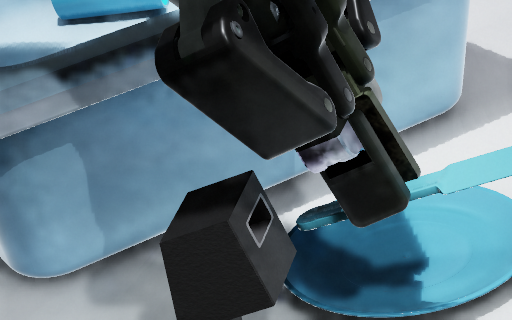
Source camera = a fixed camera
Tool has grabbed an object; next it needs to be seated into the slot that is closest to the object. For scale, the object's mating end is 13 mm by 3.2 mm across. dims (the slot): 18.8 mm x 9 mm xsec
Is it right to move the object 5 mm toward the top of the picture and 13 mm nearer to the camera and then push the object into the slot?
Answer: Not yet. Twist the object 4° anticlockwise, as seen from its back end. Then make that move, and slide it straight in.
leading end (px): (297, 222)
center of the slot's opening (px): (260, 220)
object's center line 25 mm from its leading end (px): (362, 204)
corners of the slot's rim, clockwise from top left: (260, 196), (272, 217), (259, 245), (247, 223)
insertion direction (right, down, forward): [-0.86, 0.30, 0.40]
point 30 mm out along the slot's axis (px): (337, 194)
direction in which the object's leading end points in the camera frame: [-0.87, 0.27, 0.40]
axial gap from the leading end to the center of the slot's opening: 8 mm
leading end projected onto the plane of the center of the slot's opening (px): (279, 229)
